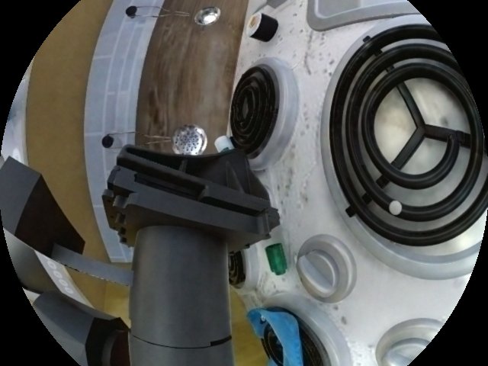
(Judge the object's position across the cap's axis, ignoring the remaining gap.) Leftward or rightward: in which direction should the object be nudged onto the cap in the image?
Rightward
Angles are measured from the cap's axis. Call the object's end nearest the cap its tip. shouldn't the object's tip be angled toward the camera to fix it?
no
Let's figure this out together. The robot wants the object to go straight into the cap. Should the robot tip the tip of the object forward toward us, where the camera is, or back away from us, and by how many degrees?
Back away from us, 8 degrees.
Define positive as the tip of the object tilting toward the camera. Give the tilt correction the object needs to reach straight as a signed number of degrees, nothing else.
-8
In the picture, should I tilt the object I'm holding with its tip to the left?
Yes
